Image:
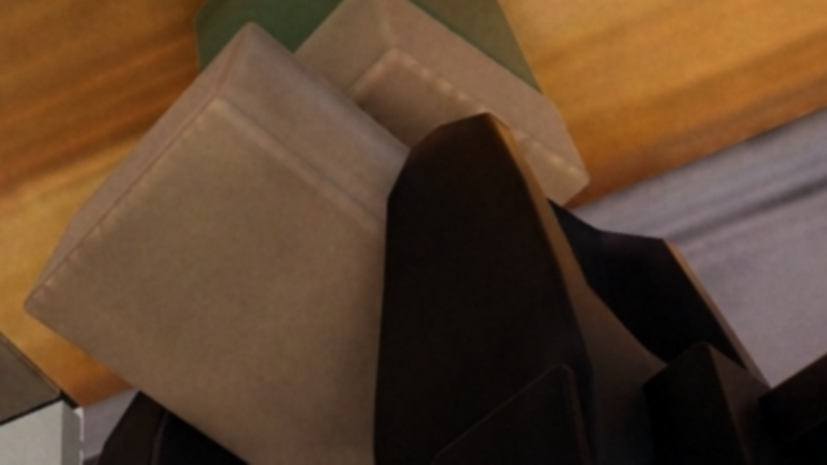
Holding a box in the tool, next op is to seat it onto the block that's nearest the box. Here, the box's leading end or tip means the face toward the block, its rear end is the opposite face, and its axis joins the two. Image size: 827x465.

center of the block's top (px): [403, 211]
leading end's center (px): [400, 307]
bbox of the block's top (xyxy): [201, 46, 598, 341]
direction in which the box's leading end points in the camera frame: [0.10, -0.53, 0.84]
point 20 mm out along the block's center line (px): [446, 358]
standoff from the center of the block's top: 1.18 cm
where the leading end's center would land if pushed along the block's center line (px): [378, 224]
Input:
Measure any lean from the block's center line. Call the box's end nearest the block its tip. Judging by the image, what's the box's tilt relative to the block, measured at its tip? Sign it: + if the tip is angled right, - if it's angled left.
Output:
13°
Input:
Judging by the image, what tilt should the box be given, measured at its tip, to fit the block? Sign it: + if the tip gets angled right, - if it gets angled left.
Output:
-13°
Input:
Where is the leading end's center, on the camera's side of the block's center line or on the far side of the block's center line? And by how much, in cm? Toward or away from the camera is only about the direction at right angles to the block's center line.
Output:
far side, 0.10 cm
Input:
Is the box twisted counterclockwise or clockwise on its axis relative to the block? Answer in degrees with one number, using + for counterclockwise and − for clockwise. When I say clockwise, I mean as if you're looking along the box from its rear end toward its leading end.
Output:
1
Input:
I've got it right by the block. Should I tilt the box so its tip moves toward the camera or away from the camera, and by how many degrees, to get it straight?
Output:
Tip toward the camera, 13°
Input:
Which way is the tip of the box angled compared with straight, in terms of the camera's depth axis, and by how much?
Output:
Away from the camera, 13°
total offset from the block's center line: 0.30 cm
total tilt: 18°
